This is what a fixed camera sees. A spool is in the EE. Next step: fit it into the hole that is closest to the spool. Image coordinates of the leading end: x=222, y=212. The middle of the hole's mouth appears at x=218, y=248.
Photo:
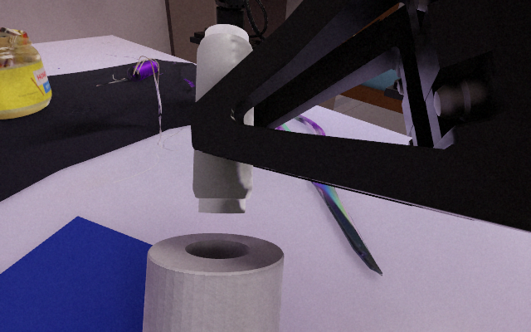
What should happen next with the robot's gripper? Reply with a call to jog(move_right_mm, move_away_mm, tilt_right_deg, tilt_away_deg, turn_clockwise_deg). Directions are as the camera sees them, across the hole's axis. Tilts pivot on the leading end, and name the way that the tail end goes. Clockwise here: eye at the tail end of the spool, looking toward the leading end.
jog(-0.4, 0.4, 2, -6, 0)
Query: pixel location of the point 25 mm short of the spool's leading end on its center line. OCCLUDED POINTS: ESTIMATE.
x=224, y=133
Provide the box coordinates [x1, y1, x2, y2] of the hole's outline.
[185, 240, 250, 258]
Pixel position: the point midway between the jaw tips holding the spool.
x=213, y=134
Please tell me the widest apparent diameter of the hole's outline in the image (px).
66
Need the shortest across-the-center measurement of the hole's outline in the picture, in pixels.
19
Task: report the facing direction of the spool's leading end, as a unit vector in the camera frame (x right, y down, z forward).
[-0.01, 0.99, -0.10]
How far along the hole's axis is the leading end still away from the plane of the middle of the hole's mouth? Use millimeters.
11.3 mm
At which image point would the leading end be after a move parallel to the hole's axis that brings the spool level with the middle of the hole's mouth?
x=219, y=248
